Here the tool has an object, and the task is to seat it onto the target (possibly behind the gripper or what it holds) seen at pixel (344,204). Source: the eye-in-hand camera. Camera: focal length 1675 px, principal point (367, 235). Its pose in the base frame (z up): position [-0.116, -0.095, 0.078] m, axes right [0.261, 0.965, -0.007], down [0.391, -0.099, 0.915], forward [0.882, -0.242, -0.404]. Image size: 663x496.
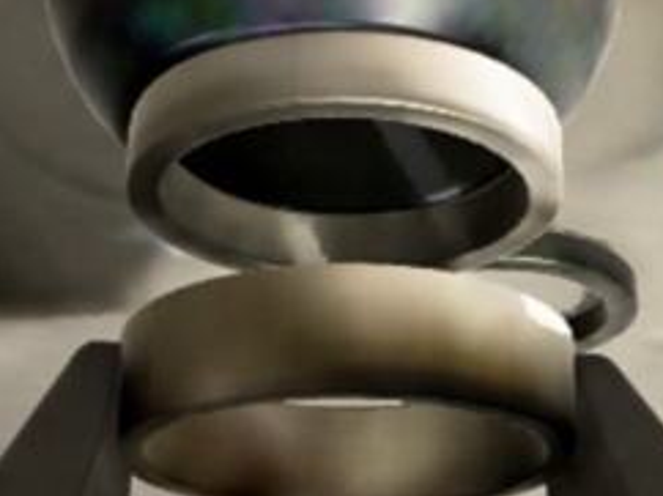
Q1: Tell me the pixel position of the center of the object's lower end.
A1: (346, 346)

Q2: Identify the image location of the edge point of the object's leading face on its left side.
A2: (120, 345)

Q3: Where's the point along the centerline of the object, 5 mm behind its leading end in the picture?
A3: (346, 409)

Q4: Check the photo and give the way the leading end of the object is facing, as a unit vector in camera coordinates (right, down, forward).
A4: [0.00, -0.92, 0.39]

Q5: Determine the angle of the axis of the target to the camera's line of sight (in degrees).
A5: 65°

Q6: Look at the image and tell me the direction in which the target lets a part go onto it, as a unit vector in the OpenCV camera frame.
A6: [0.01, -0.91, 0.40]

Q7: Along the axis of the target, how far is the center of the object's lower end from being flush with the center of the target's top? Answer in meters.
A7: 0.0132 m

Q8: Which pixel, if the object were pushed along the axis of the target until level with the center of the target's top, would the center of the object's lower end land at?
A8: (348, 189)

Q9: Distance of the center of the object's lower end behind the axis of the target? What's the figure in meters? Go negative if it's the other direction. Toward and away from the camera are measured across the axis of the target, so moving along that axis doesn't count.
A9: -0.0028

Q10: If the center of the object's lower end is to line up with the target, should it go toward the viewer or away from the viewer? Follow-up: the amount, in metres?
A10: Away, 0.0028 m

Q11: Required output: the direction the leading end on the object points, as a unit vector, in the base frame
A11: [-0.01, 0.00, -1.00]

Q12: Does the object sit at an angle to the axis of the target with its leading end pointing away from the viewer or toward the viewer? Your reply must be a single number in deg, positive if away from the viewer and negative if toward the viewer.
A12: -1

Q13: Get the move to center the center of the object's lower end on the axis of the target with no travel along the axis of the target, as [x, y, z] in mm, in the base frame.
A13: [2.6, -1.1, 0.0]

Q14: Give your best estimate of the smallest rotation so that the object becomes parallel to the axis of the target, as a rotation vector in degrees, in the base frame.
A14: [0, -1, 0]

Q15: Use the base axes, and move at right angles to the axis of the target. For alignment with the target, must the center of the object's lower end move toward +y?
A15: No

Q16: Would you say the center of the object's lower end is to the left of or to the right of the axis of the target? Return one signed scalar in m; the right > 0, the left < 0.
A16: +0.0003

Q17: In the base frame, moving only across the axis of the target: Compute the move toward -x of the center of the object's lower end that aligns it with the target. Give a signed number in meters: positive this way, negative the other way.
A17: -0.0026
